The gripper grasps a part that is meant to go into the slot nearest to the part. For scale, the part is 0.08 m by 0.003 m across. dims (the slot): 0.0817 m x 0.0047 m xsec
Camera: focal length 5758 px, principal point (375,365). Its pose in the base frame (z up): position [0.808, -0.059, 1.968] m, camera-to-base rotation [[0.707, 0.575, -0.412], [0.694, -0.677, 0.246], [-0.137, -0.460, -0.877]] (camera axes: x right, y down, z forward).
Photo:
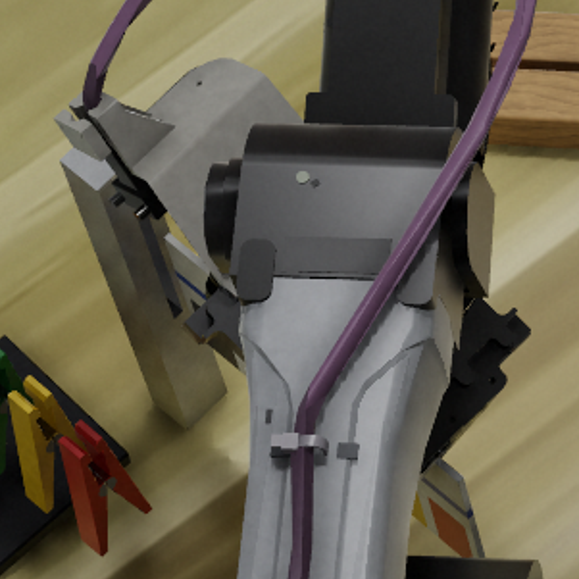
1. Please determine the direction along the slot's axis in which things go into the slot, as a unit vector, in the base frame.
[-1.00, 0.00, 0.00]

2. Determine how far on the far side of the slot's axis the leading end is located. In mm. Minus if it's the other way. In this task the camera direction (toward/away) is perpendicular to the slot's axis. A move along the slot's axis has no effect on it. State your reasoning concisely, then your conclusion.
Leading end at (183,285), slot at (160,264)
Gap along the axis ≈ 6.1 mm
Pushed straight in, it lands at (172,275)
Its miss has a component of 16.8 px further from the camera
Scale that way ≈ 1.2 px/mm
Offset = 16.8 / 1.2 = 14.0 mm
=> 14.0

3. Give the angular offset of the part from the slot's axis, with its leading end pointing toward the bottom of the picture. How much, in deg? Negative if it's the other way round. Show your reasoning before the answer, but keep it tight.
Leading end at (183,285)
50 mm back along its center line: (277,363)
If it were straight, that would be at (277,362)
The difference has a component of 0.9 px toward the bottom of the picture
At about 2.7 px/mm, that's 0.9 / 2.7 = 0.3 mm
Its back end leans asin(0.3 / 50) = 0° that way
=> 0

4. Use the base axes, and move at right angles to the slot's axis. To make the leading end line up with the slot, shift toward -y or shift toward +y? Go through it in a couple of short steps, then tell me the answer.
Move toward the bottom of the picture ≈ -0.4 mm, along [0.00, -0.97, -0.26]
Move further from the camera ≈ -14.0 mm, along [0.00, 0.26, -0.97]
y: -0.4 × -0.97 + -14.0 × 0.26 = -3.3 mm
=> -y

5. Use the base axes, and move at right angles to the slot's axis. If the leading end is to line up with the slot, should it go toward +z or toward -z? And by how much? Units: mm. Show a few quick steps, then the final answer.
Move toward the bottom of the picture ≈ -0.4 mm, along [0.00, -0.97, -0.26]
Move further from the camera ≈ -14.0 mm, along [0.00, 0.26, -0.97]
z: -0.4 × -0.26 + -14.0 × -0.97 = 13.7 mm
=> 13.7 mm +z

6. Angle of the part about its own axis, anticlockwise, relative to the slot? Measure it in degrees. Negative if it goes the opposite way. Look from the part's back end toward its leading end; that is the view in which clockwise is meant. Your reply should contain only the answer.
0

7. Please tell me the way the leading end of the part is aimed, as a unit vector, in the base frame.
[-1.00, 0.00, 0.01]

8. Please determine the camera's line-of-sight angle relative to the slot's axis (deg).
63

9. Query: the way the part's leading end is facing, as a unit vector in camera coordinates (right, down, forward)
[-0.71, -0.58, 0.40]

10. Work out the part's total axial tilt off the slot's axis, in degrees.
1
